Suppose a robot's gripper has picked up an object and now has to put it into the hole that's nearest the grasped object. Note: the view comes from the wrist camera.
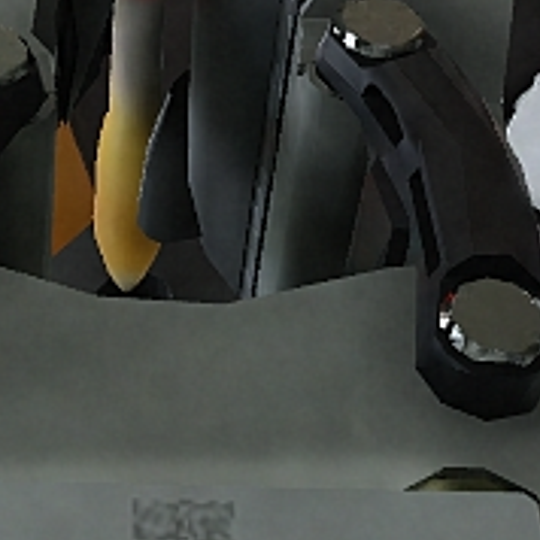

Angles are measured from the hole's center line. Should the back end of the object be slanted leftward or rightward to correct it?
It should be slanted leftward.
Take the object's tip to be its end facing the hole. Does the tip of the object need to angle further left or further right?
Further right
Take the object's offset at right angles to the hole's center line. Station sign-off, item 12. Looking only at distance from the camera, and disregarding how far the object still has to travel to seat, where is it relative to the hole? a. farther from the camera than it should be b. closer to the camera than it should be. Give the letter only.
a
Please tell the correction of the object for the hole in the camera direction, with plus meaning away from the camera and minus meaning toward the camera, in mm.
-1.7 mm
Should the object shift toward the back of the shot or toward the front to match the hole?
Toward the front
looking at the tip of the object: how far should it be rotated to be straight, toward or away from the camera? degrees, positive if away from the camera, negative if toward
+7°
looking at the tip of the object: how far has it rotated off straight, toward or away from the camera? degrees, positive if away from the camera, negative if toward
-7°
